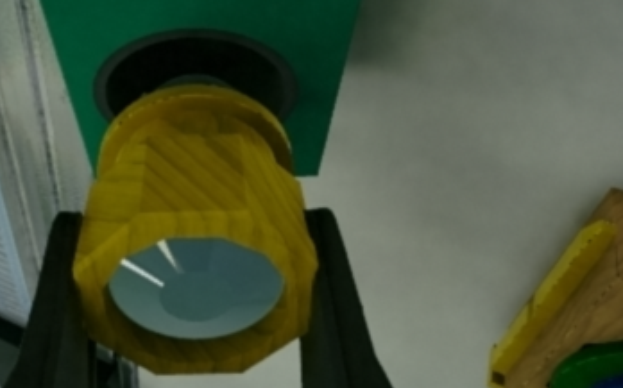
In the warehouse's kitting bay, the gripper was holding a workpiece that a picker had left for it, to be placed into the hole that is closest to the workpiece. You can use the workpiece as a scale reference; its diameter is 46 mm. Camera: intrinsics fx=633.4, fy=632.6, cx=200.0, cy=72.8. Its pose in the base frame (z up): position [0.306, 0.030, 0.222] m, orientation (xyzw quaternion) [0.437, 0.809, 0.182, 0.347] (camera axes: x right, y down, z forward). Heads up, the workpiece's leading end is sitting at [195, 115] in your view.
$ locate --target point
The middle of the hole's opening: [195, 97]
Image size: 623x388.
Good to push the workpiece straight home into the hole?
No. Tilt the workpiece's rear end 21° away from the viewer, pivoting on its leading end. Then push it straight in.
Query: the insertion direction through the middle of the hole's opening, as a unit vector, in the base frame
[0.00, -0.44, -0.90]
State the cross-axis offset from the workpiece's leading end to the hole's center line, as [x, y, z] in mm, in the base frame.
[0.0, 0.1, 0.0]
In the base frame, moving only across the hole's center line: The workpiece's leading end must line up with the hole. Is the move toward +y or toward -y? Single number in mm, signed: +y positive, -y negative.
0.1
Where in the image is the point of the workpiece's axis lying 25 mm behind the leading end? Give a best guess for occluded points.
[195, 175]
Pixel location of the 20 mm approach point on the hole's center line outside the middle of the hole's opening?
[195, 160]
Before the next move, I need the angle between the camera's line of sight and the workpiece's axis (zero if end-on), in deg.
34
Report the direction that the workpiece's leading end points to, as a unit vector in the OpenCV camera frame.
[-0.01, -0.51, 0.86]
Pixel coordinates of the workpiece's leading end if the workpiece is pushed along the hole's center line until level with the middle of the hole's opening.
[195, 97]
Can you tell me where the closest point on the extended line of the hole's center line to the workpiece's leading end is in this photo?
[195, 115]
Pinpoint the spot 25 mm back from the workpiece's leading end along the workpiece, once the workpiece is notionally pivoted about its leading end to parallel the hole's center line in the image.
[195, 199]
